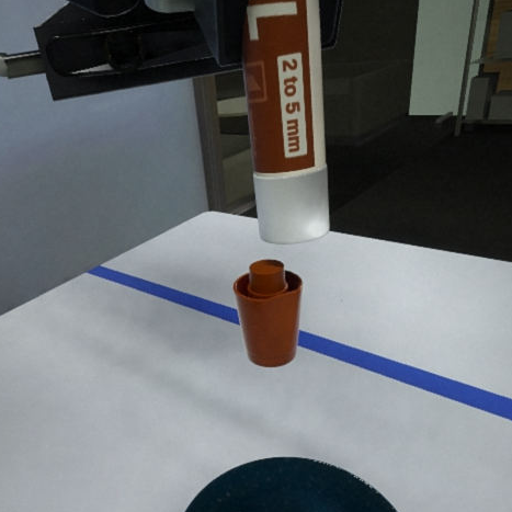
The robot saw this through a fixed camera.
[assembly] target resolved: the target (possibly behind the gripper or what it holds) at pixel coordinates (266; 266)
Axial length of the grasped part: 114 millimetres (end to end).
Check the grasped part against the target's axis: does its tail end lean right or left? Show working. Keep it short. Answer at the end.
Leading end at [294, 233]
30 mm back along its center line: [285, 110]
If it were straight, that would be at [291, 110]
The difference has a component of 6.4 px left
At about 4.42 px/mm, that's 6.4 / 4.42 = 1.4 mm
Its tail end leans asin(1.4 / 30) = 3° that way, so its leading end points right
So: Left
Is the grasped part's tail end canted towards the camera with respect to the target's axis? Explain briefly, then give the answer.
If it were straight, the grasped part would be seen about 68° from end-on
It's seen about 72° from end-on
Its tail end leans 72 - 68 = 4° away from the camera, so its leading end points towards the camera
So: No
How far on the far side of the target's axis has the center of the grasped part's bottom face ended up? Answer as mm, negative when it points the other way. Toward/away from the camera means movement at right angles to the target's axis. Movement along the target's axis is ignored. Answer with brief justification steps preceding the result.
Leading end at [294, 233], target at [266, 266]
Gap along the axis ≈ 7.4 mm
Pushed straight on, it lands at [294, 259]
Its miss has a component of 5.9 px away from the camera
Scale that way ≈ 1.63 px/mm
Offset = 5.9 / 1.63 = 3.6 mm
So: 3.6
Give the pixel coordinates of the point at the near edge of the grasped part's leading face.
[295, 244]
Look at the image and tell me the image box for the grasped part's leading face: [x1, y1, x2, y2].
[259, 222, 329, 245]
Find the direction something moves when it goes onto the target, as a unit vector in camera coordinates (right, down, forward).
[0.12, 0.85, 0.51]
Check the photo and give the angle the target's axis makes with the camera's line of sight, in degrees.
64
